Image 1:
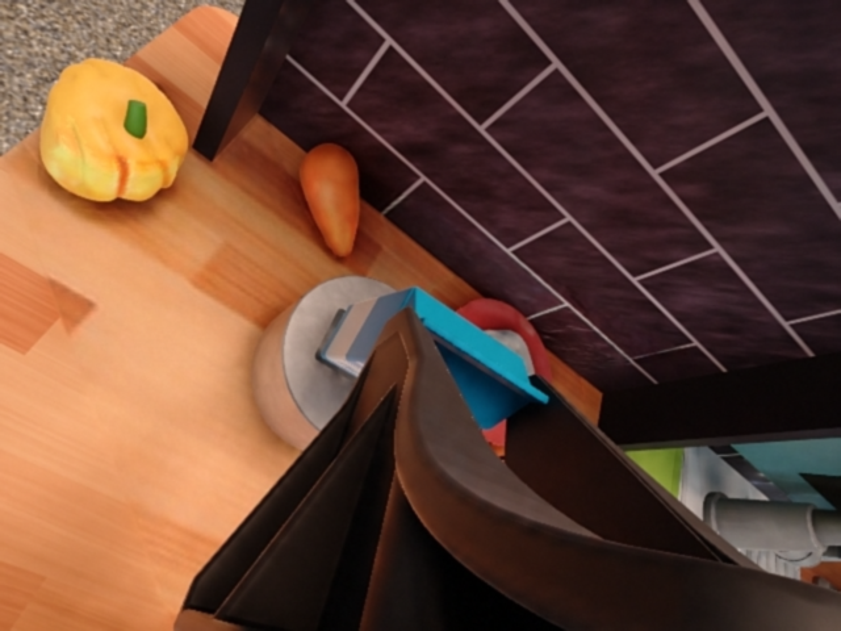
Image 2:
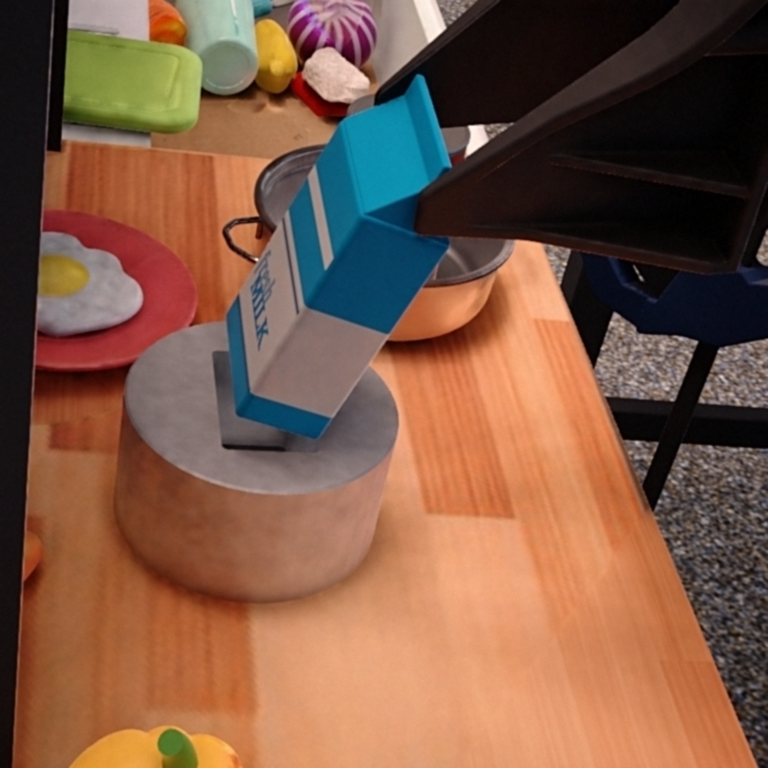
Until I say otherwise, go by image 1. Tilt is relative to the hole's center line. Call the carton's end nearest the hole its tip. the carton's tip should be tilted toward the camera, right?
yes

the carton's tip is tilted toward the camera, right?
no

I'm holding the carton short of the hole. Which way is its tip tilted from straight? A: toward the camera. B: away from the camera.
B

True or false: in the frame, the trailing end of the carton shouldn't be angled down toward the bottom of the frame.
True

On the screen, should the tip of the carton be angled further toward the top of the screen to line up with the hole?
No

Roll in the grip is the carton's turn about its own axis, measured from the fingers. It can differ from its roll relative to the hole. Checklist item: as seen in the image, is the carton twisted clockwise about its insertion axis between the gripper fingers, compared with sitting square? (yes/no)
Yes
